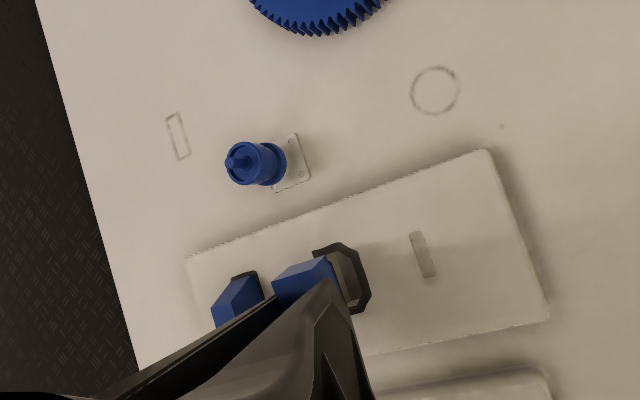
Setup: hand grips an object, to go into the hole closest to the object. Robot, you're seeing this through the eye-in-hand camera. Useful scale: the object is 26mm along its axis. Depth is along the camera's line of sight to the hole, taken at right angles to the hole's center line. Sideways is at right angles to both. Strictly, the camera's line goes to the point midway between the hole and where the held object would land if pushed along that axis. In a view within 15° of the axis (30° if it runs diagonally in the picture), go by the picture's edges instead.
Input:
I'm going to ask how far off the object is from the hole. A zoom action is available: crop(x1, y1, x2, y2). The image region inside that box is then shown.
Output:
crop(280, 230, 390, 340)
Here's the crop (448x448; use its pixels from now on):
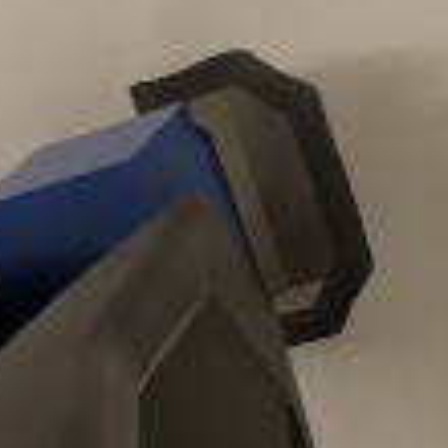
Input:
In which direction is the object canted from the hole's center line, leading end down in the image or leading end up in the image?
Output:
Up
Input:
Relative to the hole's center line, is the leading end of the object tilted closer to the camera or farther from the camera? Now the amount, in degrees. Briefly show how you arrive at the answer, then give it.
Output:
If it were straight, the object would be seen about 27° from end-on
It's seen about 21° from end-on
Its tail end leans 27 - 21 = 6° closer to the camera, so its leading end points farther from the camera
=> Farther, 6°
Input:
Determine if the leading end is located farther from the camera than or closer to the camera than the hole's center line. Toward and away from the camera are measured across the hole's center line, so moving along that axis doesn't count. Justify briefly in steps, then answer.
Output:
Leading end at [190, 219], hole at [257, 201]
Gap along the axis ≈ 4.3 mm
Pushed straight in, it lands at [211, 207]
Its miss has a component of 43.0 px farther from the camera
Scale that way ≈ 11.29 px/mm
Offset = 43.0 / 11.29 = 3.8 mm
=> Farther
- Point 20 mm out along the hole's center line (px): [152, 264]
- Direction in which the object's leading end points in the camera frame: [0.24, -0.11, 0.97]
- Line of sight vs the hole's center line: 25°
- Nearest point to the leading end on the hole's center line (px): [237, 213]
